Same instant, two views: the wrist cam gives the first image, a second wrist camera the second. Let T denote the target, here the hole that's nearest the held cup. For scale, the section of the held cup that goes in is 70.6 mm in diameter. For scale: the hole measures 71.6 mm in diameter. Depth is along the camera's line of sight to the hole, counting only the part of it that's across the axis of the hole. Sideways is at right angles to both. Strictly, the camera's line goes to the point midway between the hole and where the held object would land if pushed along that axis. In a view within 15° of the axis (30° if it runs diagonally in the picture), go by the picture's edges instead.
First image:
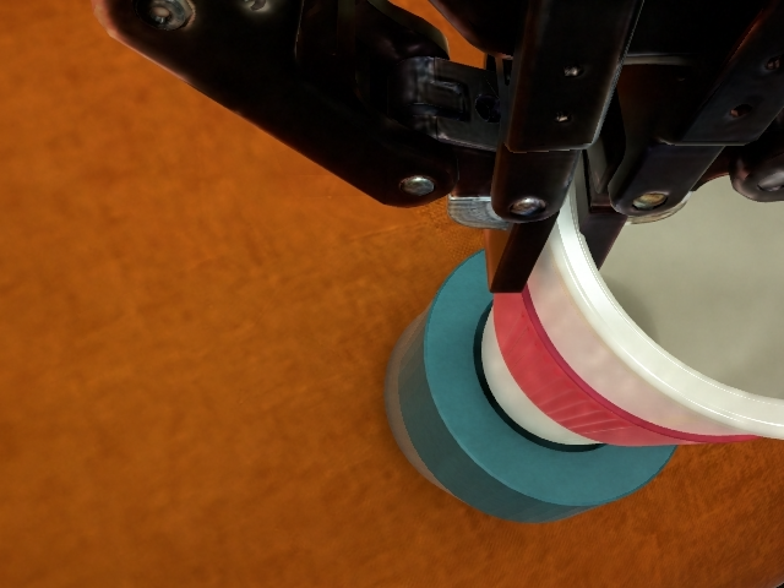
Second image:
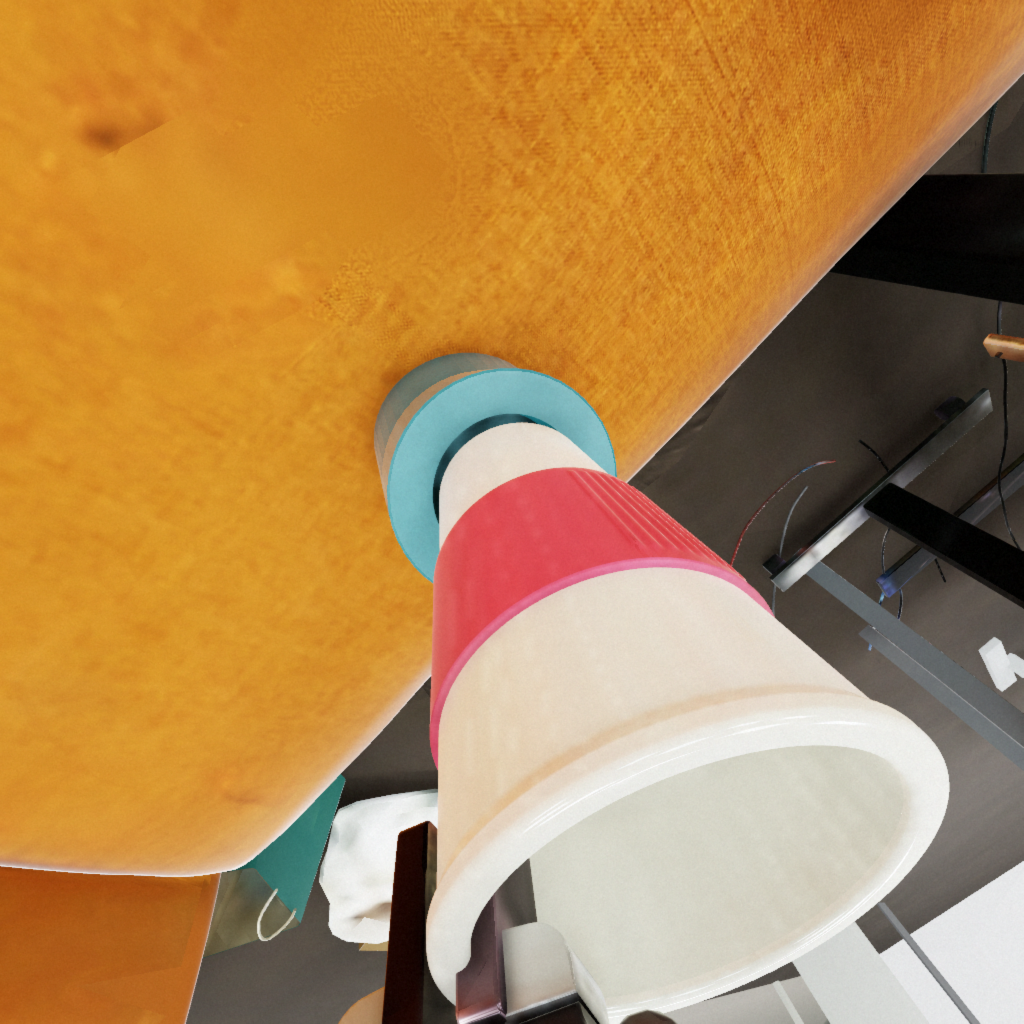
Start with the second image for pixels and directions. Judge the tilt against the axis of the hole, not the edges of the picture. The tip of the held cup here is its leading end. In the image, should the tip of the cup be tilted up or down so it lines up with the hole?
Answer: down

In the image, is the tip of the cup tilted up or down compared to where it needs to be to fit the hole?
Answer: up

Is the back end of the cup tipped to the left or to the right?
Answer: left

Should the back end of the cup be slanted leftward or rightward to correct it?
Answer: It should be slanted rightward.

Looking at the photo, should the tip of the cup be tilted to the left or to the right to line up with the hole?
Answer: To the left.
